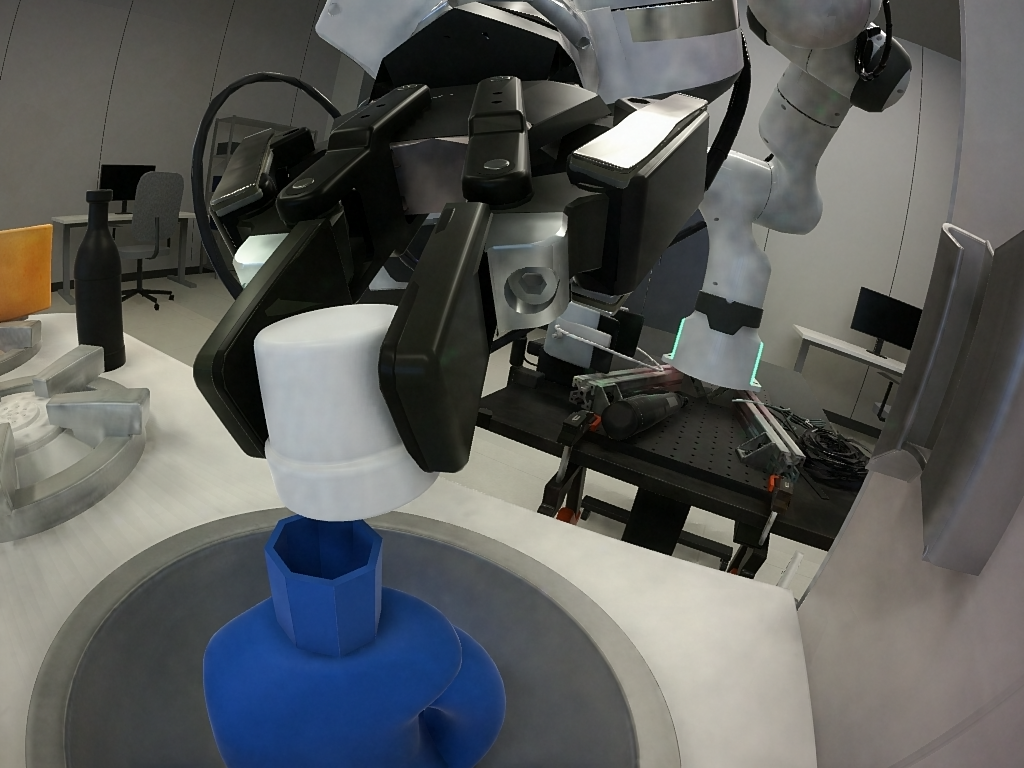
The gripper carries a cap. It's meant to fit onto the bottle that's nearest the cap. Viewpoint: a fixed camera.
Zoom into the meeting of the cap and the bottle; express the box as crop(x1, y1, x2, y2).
crop(100, 220, 590, 710)
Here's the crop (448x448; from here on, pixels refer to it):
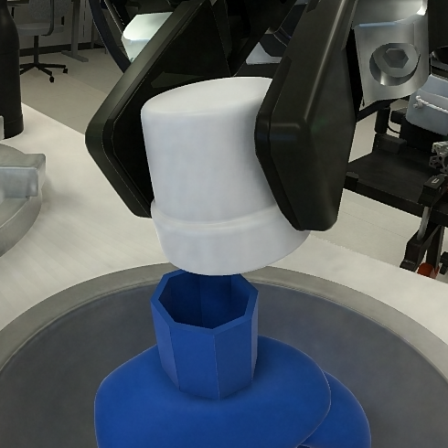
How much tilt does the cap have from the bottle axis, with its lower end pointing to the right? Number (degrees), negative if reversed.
13
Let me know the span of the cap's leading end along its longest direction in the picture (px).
154 px
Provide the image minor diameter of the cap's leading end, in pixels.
77 px
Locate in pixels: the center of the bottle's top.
[205, 295]
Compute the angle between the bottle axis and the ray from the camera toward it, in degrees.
49°
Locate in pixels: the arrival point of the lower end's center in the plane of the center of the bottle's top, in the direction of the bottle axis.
[235, 300]
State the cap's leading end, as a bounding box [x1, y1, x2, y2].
[161, 195, 313, 276]
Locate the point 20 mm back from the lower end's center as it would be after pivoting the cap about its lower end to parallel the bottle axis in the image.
[243, 111]
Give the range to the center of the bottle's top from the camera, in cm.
8.4 cm
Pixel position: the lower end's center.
[236, 230]
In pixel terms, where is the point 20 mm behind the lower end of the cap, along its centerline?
[213, 111]
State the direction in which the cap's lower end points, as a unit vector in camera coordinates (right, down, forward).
[0.05, 0.93, 0.36]
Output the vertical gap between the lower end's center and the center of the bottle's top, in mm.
15.2 mm
